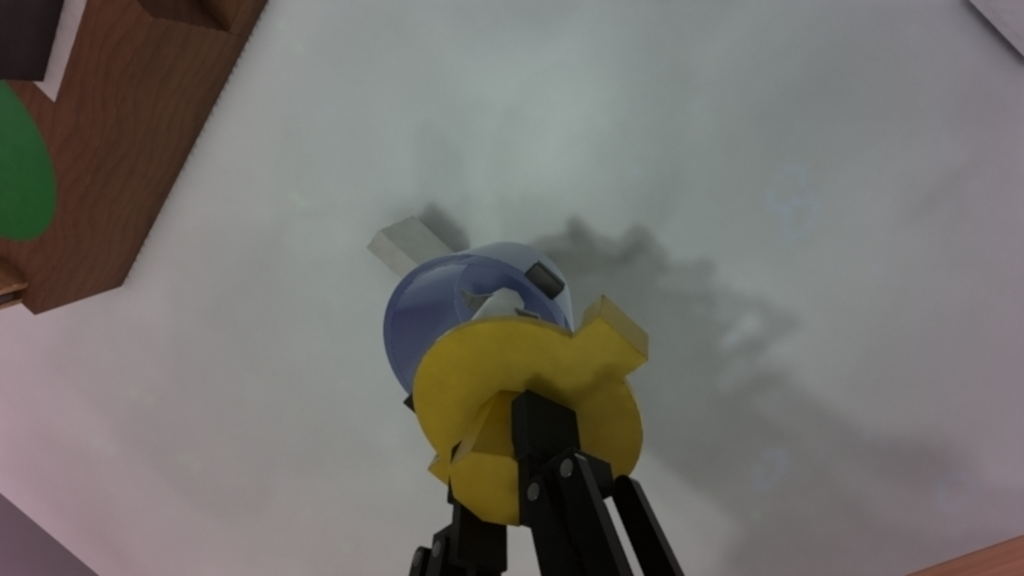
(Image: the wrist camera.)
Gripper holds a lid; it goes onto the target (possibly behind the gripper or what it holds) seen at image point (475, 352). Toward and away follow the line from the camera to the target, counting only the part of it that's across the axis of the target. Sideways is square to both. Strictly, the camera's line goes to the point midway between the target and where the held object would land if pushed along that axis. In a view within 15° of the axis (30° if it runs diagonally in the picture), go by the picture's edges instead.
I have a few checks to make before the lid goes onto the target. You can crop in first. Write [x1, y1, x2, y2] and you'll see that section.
[300, 46, 830, 576]
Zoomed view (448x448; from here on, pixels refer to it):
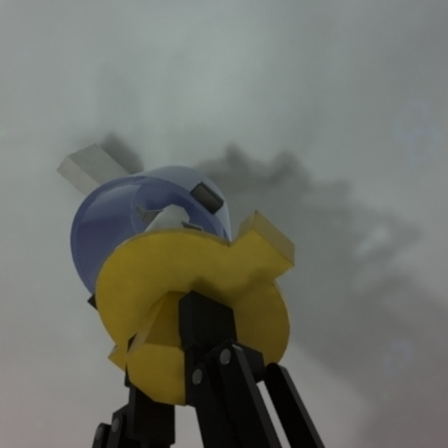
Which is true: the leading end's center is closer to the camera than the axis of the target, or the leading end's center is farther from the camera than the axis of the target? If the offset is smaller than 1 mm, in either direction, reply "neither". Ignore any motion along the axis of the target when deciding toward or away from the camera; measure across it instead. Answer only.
neither
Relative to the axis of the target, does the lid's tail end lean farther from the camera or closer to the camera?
farther
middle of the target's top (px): (147, 259)
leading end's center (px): (194, 297)
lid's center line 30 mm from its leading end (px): (171, 359)
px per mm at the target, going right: 2.5
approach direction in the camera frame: [0.25, -0.35, 0.90]
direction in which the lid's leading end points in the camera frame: [0.27, -0.43, 0.86]
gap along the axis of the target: 6.6 mm
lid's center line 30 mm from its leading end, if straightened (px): (173, 353)
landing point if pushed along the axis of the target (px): (198, 287)
